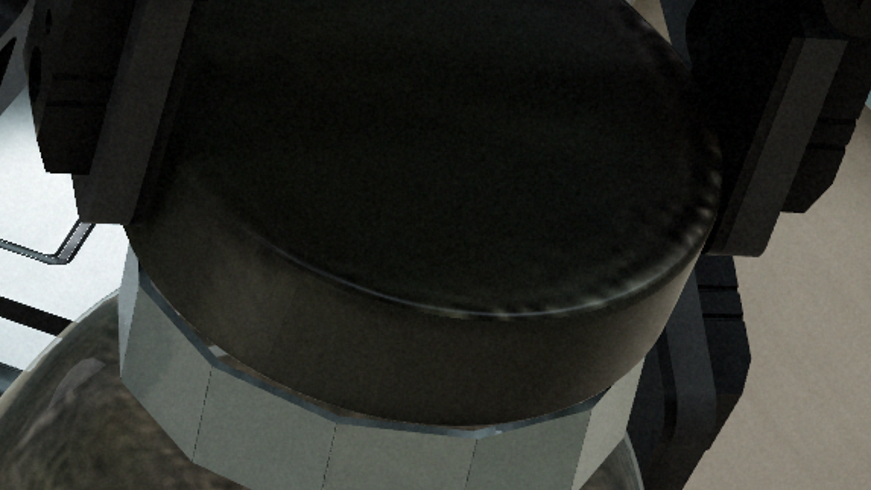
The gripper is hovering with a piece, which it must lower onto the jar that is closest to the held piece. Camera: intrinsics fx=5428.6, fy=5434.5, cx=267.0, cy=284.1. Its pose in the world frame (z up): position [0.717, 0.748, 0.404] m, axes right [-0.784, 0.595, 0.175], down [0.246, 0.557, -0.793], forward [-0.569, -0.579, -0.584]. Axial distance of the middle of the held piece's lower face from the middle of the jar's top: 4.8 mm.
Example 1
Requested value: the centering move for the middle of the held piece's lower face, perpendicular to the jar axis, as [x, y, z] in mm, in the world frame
[2.4, 3.6, 0.0]

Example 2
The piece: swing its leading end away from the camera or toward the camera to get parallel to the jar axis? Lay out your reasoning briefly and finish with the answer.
If it were straight, the piece would be seen about 55° from end-on
It's seen about 48° from end-on
Its top leans 55 - 48 = 7° toward the camera, so its leading end points away from the camera
Answer: Toward

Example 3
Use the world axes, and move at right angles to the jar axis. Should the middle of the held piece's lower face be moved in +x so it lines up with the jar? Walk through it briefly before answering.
Move right ≈ 0.9 mm, along [-0.69, 0.72, 0.00]
Move away from the camera ≈ -4.2 mm, along [-0.72, -0.69, 0.00]
x: 0.9 × -0.69 + -4.2 × -0.72 = 2.4 mm
Answer: Yes

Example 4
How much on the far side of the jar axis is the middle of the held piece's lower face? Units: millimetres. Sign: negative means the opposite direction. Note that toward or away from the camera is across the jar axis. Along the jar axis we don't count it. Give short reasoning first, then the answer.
Leading end at (397,216), jar at (392,271)
Gap along the axis ≈ 4.8 mm
Pushed straight on, it lands at (389,249)
Its miss has a component of 20.8 px away from the camera
Scale that way ≈ 4.95 px/mm
Offset = 20.8 / 4.95 = 4.2 mm
Answer: 4.2

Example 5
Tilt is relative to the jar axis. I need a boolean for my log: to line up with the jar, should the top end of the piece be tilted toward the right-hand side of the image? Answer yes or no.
no

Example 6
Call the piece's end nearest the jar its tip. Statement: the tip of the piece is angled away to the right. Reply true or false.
false

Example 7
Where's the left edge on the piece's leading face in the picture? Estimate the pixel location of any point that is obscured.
(118,137)

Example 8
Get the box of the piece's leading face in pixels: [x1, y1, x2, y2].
[113, 19, 675, 426]

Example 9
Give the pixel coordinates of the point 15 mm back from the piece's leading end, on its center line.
(426,123)

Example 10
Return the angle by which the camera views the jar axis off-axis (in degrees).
55°

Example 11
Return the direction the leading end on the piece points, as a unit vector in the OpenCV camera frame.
[-0.21, 0.70, 0.68]

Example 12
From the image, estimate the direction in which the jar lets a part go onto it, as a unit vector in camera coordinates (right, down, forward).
[-0.17, 0.79, 0.58]

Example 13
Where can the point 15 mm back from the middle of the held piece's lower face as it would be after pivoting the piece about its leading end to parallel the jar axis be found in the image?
(422,111)

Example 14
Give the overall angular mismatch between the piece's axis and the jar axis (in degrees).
8°
